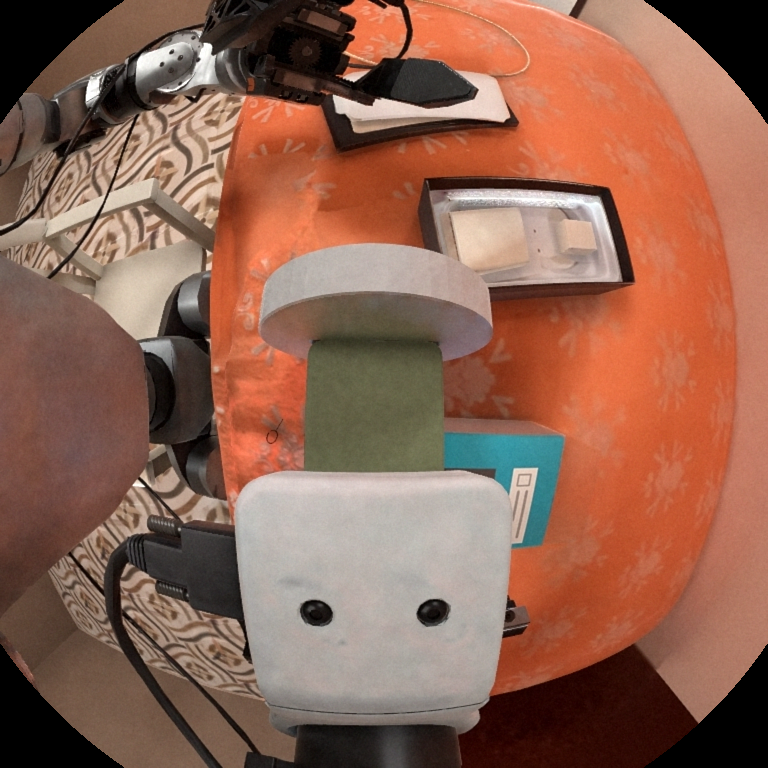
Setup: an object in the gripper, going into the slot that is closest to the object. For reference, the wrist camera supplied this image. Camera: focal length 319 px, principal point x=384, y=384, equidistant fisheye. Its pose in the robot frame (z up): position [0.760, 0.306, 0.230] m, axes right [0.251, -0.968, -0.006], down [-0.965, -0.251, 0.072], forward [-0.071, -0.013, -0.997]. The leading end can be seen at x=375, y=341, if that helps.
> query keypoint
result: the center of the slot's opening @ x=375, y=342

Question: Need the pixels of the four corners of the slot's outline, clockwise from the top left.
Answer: x=307, y=339, x=443, y=341, x=439, y=346, x=311, y=344
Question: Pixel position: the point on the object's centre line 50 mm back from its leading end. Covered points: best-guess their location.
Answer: x=374, y=434
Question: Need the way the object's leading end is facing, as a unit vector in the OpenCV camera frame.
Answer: [0.01, -0.98, 0.17]
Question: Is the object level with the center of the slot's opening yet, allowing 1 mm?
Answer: yes
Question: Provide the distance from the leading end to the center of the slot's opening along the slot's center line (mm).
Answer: 0.2 mm
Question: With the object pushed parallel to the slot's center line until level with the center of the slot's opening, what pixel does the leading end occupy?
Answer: x=375, y=341
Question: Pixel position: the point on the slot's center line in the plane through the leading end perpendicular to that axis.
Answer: x=375, y=342
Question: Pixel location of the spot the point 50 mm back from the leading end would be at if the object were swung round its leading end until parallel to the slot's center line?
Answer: x=374, y=434
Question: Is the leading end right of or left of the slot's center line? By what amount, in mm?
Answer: left, 0.1 mm
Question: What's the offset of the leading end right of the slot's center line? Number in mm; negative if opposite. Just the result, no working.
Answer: -0.1
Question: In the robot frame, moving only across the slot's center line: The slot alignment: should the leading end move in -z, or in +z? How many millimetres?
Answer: -z, 2.7 mm
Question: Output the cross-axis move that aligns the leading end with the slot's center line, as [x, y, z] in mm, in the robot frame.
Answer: [-0.6, -0.2, -2.7]
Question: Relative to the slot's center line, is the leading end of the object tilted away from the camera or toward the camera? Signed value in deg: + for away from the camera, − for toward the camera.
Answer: 1
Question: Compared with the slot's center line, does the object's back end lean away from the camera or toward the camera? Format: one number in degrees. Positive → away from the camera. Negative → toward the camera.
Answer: -1
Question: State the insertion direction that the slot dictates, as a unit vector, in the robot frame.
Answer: [0.94, 0.24, -0.23]
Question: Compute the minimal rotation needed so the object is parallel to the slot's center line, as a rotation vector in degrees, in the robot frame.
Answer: [0, -1, 0]
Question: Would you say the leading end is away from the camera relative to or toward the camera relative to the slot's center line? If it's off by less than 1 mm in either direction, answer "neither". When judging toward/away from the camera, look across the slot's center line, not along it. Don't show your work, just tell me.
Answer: toward
